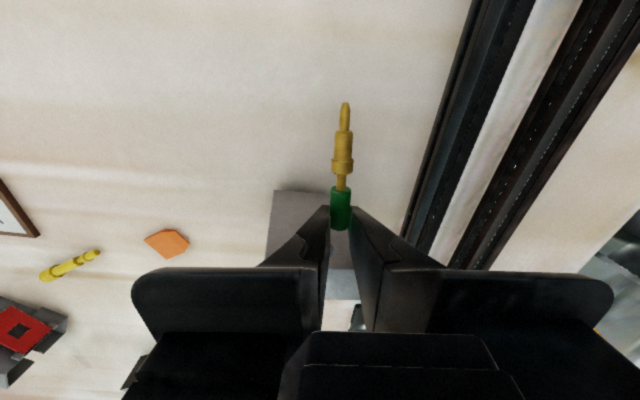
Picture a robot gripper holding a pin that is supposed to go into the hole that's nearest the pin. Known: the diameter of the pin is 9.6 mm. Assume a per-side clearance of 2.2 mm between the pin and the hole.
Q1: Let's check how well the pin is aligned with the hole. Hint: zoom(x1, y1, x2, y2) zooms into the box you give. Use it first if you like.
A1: zoom(260, 130, 440, 310)
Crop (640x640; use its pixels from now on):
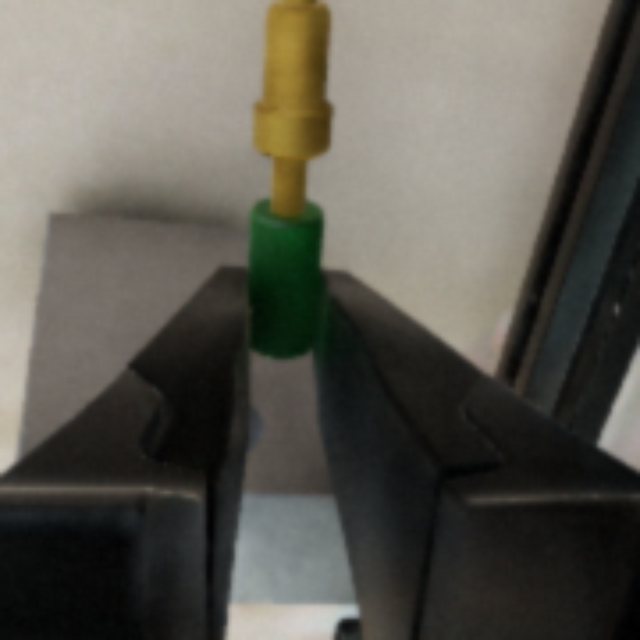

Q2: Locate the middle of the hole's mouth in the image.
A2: (220, 421)

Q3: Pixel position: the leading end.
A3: (279, 342)

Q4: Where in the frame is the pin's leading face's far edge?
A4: (284, 324)

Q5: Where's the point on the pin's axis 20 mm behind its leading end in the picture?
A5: (287, 208)

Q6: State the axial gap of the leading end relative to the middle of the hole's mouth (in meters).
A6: 0.0223

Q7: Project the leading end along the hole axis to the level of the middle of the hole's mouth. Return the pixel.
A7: (248, 454)

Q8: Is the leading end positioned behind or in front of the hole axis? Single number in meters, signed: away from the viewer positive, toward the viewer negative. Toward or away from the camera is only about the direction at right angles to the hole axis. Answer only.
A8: -0.0053

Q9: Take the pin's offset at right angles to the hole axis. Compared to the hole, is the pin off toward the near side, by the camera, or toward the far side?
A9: Toward the near side, 5.3 mm.

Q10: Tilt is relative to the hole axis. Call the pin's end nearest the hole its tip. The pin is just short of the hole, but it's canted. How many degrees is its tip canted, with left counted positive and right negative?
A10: -10°

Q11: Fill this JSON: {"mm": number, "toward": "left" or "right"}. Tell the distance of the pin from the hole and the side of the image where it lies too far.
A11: {"mm": 5.4, "toward": "right"}

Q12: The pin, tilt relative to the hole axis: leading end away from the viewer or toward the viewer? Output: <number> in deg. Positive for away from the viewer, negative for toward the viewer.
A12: -5

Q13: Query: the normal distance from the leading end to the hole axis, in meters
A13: 0.0076
